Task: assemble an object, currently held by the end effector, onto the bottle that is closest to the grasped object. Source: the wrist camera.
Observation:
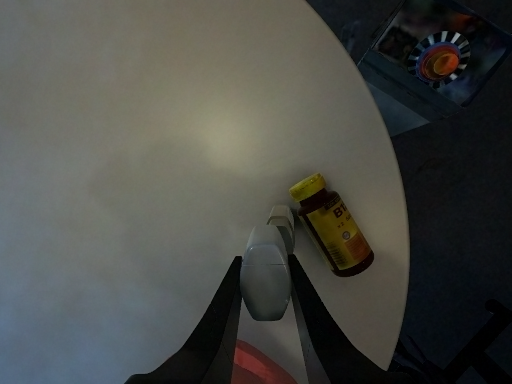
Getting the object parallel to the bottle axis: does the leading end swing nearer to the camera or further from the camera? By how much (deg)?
nearer, 1 deg

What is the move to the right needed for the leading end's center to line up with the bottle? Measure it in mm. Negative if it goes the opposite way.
8

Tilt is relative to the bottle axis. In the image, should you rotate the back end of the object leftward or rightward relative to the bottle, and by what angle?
Leftward, 4°

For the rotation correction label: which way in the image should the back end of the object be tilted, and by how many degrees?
Left, 4°

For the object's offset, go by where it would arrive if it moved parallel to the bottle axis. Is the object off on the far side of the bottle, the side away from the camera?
No

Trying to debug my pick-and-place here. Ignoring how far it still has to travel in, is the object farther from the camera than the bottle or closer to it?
Closer

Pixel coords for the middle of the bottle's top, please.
(278, 249)

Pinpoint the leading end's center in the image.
(266, 254)

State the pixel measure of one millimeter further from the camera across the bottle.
1.2

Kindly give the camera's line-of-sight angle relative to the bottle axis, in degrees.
20 deg

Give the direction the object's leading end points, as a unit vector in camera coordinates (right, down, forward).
[0.05, -0.10, 0.99]

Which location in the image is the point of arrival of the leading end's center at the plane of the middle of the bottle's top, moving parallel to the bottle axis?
(268, 246)

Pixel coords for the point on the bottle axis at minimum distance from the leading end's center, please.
(277, 258)

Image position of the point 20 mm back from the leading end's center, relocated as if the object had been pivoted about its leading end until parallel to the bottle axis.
(263, 265)
